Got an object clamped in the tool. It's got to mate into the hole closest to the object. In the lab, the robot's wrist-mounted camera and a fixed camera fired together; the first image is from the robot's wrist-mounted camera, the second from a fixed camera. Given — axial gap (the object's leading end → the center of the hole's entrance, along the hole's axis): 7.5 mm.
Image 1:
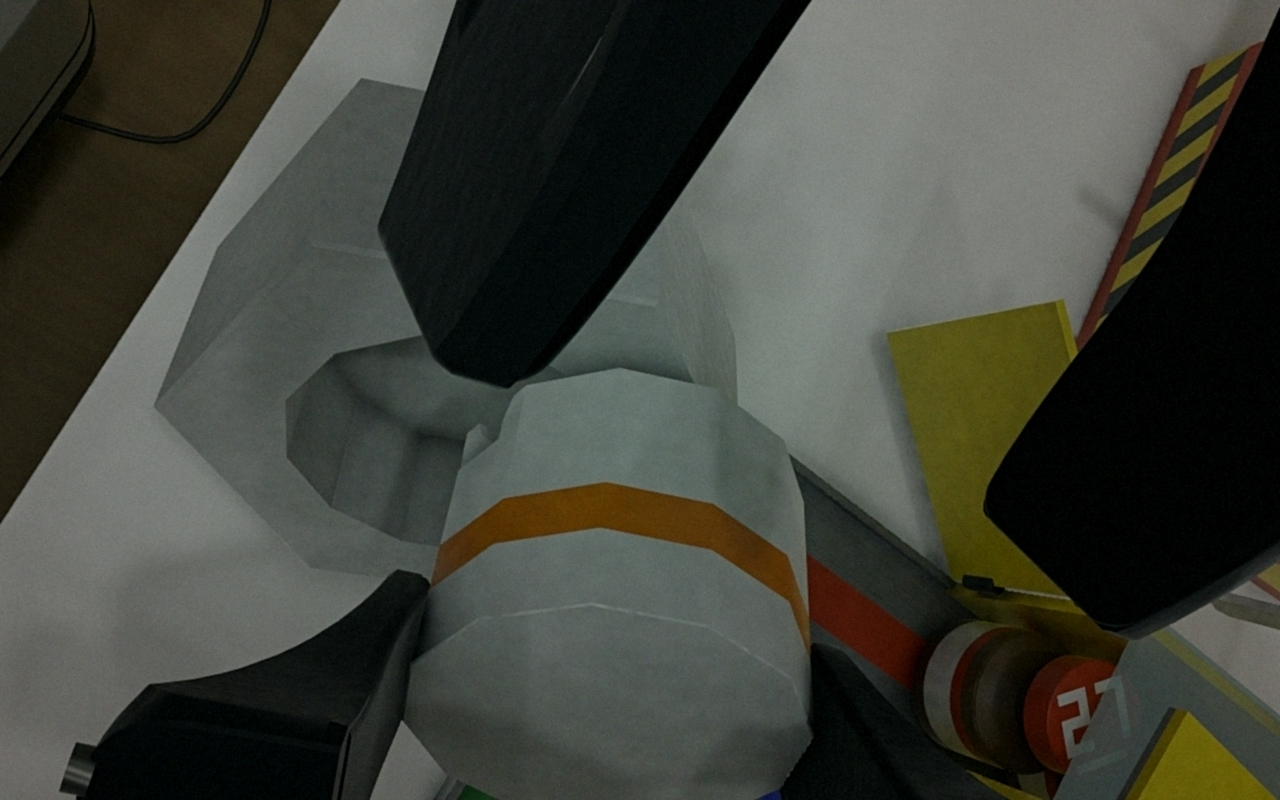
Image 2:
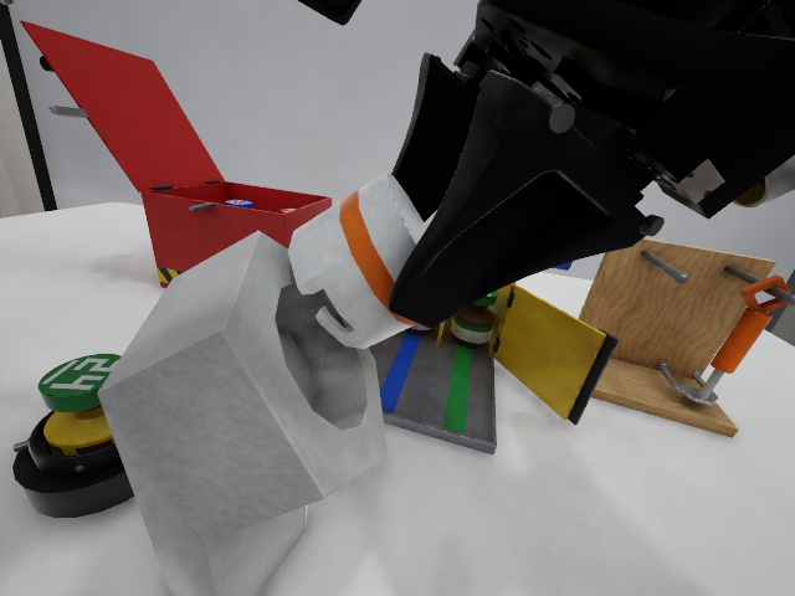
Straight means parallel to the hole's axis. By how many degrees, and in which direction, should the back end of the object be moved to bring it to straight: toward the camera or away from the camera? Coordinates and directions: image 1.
5°, away from the camera
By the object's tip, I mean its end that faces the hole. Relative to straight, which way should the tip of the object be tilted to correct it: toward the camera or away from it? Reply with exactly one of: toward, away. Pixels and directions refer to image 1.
toward
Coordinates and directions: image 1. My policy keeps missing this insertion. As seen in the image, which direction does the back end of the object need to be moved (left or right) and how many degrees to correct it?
Right, 3 degrees
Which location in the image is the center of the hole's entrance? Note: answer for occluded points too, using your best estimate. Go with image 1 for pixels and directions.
(457,456)
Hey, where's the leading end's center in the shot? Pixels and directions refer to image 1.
(628,496)
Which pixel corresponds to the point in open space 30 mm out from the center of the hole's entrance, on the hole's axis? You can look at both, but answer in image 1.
(434,593)
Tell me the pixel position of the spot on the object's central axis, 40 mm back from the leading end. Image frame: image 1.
(609,683)
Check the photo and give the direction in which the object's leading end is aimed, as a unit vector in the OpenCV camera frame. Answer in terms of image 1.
[0.07, -0.69, 0.72]
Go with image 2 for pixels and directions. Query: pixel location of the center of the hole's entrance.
(328,351)
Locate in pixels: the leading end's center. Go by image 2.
(336,287)
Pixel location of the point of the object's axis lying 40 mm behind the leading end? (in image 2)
(408,247)
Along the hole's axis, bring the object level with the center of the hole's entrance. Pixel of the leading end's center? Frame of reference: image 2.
(322,294)
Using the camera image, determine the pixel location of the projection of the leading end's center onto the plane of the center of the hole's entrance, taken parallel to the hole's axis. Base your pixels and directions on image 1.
(629,464)
